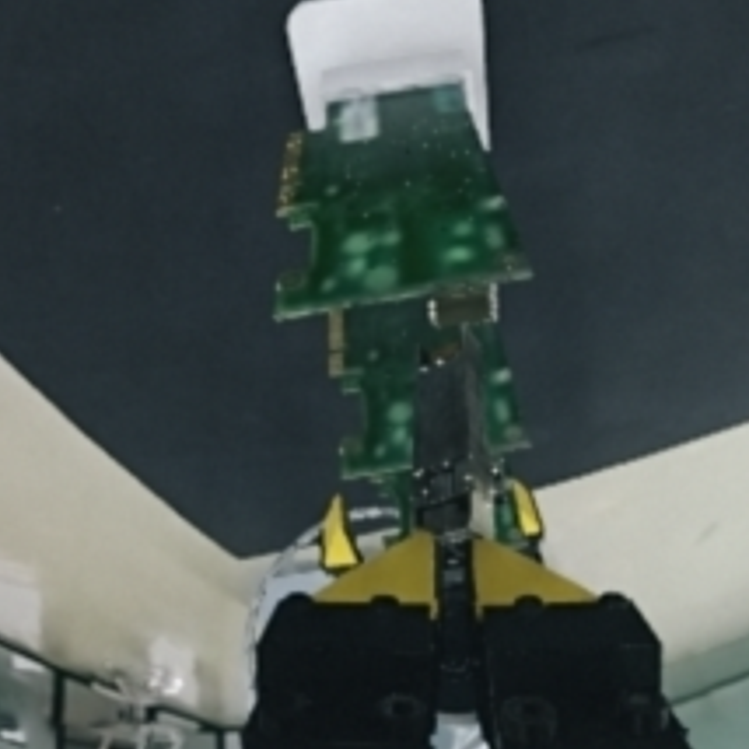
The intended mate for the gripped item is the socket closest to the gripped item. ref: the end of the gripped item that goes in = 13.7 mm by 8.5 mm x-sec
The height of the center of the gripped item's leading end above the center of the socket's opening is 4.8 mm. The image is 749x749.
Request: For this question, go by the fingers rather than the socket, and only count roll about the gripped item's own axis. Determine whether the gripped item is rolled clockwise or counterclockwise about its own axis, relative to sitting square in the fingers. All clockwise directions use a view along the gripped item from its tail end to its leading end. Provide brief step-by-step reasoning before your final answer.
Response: Across its leading end, its midline runs from [424, 353] to [473, 332]
Square in the fingers, that would run from [420, 342] to [476, 343]
So it's rolled about 31° counterclockwise
=> counterclockwise
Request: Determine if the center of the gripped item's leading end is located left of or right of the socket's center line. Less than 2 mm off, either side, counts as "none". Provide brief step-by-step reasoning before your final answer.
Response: Leading end at [448, 342], socket at [463, 310]
Gap along the axis ≈ 4.8 mm
Pushed straight in, it lands at [445, 328]
Its miss has a component of 20.7 px left
Scale that way ≈ 4.07 px/mm
Offset = 20.7 / 4.07 = 5.1 mm
=> left
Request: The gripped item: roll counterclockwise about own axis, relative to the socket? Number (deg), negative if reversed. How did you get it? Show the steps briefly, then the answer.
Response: Across its leading end, its midline runs from [424, 353] to [473, 332]
Matched to the socket, that would run from [420, 345] to [476, 340]
So it's rolled about 24° counterclockwise
=> 24
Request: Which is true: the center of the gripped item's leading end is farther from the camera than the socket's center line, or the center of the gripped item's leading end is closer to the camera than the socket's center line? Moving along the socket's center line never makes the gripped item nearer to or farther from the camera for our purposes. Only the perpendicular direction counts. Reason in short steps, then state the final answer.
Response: Leading end at [448, 342], socket at [463, 310]
Gap along the axis ≈ 4.8 mm
Pushed straight in, it lands at [445, 328]
Its miss has a component of 14.9 px farther from the camera
Scale that way ≈ 2.88 px/mm
Offset = 14.9 / 2.88 = 5.2 mm
=> farther
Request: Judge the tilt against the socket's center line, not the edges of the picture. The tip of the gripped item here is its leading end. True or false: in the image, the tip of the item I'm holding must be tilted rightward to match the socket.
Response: False
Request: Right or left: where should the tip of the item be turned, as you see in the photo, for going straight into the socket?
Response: left
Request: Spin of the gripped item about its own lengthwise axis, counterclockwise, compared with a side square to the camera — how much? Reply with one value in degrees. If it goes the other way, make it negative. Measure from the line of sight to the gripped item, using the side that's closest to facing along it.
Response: 29
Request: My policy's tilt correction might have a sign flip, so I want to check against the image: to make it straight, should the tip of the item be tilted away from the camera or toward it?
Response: The tip should be tilted toward the camera.
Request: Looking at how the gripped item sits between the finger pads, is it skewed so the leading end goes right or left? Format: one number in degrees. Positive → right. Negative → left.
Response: -1
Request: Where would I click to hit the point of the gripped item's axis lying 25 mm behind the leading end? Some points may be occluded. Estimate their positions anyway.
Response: [449, 420]
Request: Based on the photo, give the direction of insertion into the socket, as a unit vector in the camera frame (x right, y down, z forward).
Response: [-0.17, -0.69, 0.70]
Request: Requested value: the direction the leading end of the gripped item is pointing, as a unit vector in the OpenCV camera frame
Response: [-0.04, -0.64, 0.77]
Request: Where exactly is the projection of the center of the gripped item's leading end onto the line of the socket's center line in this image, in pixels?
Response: [466, 323]
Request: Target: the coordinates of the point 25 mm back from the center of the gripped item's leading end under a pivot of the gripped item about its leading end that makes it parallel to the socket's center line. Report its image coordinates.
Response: [464, 425]
